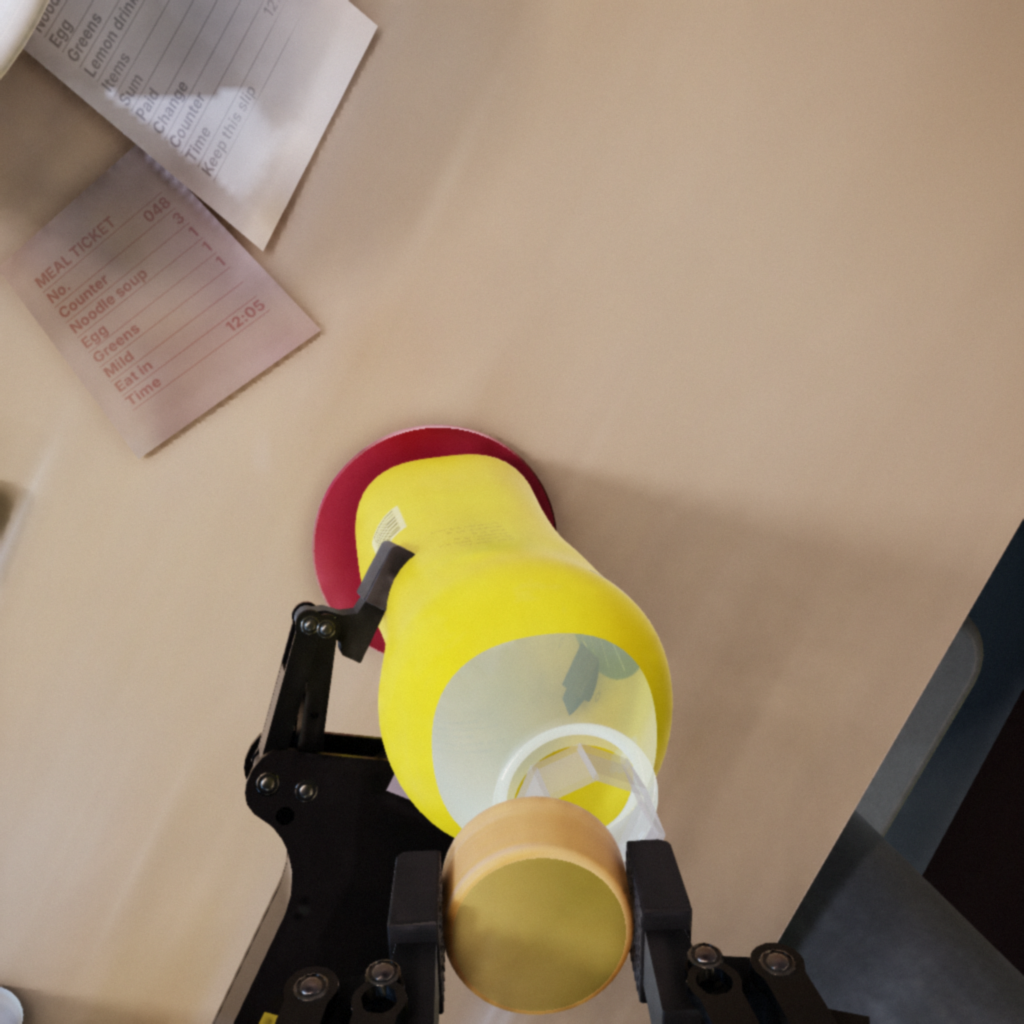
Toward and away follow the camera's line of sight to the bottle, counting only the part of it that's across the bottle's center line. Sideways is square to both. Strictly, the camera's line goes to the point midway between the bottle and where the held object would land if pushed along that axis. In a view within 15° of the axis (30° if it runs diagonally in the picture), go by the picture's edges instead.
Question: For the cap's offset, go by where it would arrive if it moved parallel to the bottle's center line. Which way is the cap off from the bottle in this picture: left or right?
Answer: left

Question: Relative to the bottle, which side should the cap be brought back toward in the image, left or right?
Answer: Right

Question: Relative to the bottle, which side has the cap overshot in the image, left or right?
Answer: Left

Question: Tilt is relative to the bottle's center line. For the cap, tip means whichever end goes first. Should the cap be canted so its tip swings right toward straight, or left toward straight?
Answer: Left

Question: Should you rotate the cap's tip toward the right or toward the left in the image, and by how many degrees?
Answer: Toward the left, 8°

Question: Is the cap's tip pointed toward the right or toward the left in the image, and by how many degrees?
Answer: Toward the right, 8°
